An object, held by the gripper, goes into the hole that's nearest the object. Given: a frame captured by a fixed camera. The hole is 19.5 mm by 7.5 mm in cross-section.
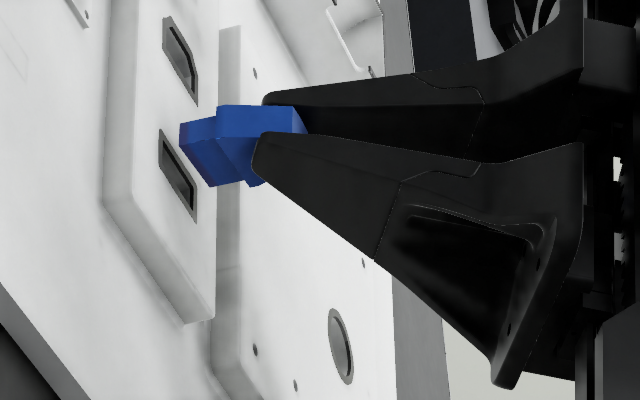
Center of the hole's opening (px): (178, 175)
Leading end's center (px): (194, 155)
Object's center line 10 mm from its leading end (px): (234, 147)
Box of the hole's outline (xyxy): [161, 138, 193, 212]
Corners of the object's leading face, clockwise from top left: (179, 123), (210, 165), (209, 188), (178, 145)
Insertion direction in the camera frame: [-0.94, 0.22, 0.26]
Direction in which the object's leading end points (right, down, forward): [-0.93, 0.19, 0.30]
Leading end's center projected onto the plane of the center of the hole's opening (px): (175, 160)
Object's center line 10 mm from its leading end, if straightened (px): (234, 146)
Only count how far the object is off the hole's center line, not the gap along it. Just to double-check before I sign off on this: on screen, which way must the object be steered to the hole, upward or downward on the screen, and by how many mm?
Downward, 4 mm
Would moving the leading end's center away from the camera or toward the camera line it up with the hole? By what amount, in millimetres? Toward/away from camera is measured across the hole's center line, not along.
1 mm toward
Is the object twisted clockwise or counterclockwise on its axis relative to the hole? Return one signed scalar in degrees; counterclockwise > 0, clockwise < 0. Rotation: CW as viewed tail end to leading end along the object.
+4
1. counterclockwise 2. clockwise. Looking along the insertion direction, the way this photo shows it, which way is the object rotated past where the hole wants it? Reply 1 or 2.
1
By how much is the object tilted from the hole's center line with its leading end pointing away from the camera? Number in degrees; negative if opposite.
+3
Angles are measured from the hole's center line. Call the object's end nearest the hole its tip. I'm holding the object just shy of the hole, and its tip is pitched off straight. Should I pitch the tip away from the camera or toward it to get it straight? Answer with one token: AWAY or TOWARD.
TOWARD
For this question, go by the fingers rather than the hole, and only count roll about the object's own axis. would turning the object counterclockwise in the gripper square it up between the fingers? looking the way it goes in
no
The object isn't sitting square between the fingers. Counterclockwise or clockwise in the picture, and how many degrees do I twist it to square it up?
Clockwise, 9°
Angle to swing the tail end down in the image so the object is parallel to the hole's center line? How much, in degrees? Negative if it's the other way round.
-1
